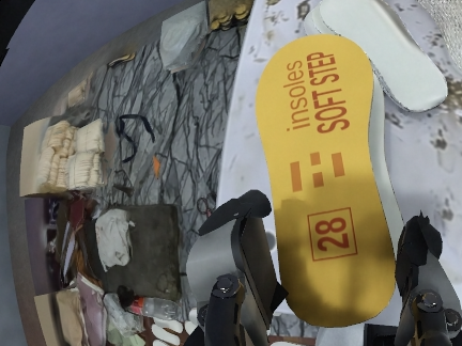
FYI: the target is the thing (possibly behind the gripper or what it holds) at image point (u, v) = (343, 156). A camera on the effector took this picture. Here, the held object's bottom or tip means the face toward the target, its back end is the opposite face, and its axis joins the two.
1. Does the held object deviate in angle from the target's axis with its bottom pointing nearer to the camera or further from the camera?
nearer
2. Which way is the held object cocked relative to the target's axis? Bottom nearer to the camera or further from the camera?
nearer
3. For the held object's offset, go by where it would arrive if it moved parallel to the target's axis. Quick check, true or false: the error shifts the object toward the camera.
True
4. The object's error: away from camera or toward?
Toward the camera.
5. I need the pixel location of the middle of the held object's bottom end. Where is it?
[315, 145]
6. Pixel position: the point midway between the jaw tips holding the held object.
[336, 224]
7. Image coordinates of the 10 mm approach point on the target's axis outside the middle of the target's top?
[343, 152]
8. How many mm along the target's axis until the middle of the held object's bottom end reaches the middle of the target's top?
Hard to tell from this far: roughly 41 to 63 mm. A closer look would settle it.
